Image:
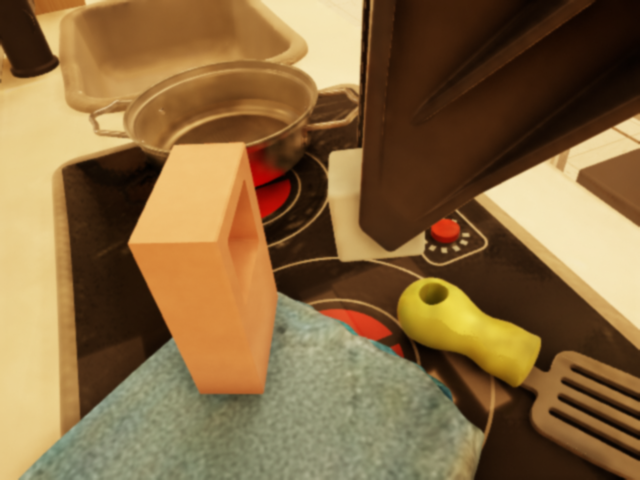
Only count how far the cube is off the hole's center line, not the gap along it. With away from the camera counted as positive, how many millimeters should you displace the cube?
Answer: -4.3 mm
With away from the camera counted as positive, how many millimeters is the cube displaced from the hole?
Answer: 4.3 mm
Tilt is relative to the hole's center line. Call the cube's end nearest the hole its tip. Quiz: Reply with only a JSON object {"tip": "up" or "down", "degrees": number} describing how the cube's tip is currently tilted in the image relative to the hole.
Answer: {"tip": "down", "degrees": 4.9}
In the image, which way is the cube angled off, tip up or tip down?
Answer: Tip down
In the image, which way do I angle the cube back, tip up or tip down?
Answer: Tip up
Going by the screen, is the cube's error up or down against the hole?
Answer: The error is up on the screen.
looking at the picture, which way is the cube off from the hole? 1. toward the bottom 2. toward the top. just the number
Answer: 2
